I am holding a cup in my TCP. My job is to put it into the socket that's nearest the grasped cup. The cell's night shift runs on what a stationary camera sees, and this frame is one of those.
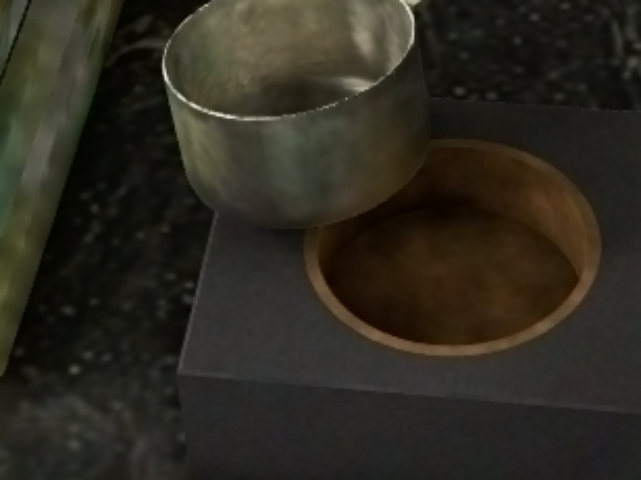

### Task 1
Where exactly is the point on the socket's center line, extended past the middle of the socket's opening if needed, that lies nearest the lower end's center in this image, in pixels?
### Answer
[451, 208]

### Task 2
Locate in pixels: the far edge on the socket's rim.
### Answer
[445, 147]

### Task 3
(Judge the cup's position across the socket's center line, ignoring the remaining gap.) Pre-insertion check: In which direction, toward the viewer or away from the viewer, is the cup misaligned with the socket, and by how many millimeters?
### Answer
Away from the viewer, 12.5 mm

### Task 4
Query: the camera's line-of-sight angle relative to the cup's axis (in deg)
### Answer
55°

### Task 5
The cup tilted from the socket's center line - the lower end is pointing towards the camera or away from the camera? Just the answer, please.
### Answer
Towards

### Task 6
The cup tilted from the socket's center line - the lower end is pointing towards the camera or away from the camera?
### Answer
Towards

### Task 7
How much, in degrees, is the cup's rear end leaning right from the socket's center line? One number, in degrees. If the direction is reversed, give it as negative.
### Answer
-6

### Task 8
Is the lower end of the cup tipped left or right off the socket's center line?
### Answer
Right

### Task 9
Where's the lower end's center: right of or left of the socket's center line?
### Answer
Left

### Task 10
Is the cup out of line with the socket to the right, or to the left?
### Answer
left

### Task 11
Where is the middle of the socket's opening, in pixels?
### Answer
[451, 243]

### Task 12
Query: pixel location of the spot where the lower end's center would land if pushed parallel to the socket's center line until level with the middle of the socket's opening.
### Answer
[312, 195]

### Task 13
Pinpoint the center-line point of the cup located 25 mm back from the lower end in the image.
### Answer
[286, 37]

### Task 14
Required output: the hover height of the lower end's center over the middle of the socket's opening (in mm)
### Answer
8.6 mm

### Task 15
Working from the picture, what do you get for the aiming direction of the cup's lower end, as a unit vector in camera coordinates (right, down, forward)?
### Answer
[0.18, 0.74, 0.65]
